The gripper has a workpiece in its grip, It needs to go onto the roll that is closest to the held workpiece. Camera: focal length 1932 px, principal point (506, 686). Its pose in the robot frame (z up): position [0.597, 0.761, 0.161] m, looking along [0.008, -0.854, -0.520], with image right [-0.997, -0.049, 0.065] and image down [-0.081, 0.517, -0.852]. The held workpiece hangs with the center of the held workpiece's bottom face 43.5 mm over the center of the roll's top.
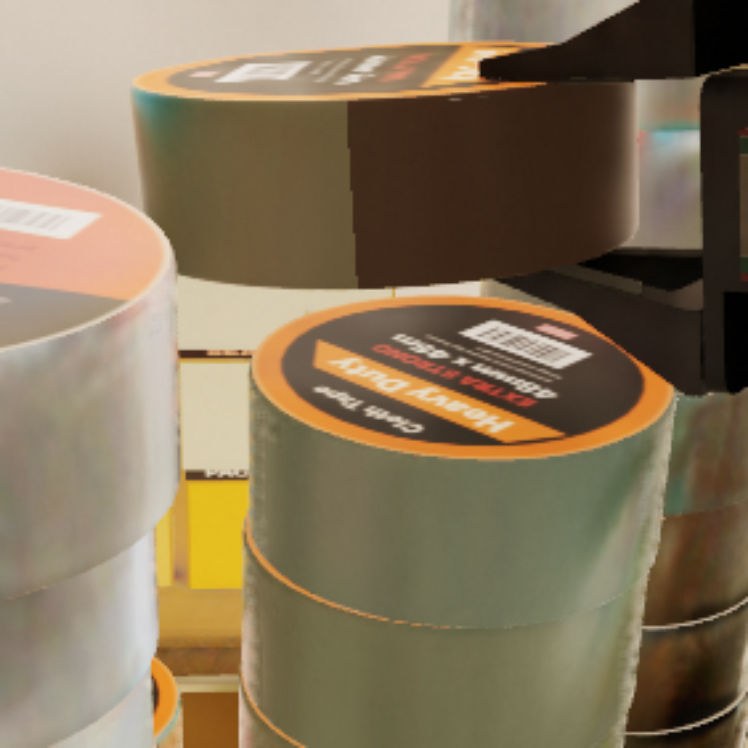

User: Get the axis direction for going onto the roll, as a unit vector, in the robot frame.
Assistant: [0.00, 0.00, -1.00]
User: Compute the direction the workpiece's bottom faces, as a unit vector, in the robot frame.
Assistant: [-0.11, 0.13, -0.99]
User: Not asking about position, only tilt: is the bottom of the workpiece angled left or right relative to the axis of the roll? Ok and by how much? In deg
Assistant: 6° right
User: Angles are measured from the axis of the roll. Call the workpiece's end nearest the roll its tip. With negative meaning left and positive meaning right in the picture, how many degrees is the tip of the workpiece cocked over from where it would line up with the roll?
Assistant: 6°
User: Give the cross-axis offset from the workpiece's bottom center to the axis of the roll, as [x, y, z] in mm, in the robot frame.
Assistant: [-20.3, -18.5, 0.0]
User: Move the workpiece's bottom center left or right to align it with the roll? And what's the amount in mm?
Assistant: 21.5 mm right
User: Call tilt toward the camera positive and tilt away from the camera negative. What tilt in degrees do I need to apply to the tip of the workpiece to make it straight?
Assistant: -8°
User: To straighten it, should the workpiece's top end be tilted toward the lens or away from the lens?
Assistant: Toward the lens, 8 degrees.
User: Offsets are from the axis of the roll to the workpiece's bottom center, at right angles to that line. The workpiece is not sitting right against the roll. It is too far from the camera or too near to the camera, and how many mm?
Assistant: Too near to the camera, by 17.1 mm.
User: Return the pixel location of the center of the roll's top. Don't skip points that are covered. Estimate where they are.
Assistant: (463, 369)
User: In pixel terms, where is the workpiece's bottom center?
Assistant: (393, 239)
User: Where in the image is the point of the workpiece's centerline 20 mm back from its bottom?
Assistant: (389, 164)
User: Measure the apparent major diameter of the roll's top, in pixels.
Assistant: 425
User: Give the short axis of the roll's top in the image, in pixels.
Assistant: 162
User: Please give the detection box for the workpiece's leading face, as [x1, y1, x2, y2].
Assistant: [147, 197, 637, 291]
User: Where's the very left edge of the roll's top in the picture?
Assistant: (250, 357)
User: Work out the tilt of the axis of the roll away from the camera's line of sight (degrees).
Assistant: 68
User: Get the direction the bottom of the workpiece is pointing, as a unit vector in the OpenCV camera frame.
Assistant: [0.04, 0.91, 0.40]
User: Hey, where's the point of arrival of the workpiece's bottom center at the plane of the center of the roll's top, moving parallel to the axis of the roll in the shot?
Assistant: (388, 387)
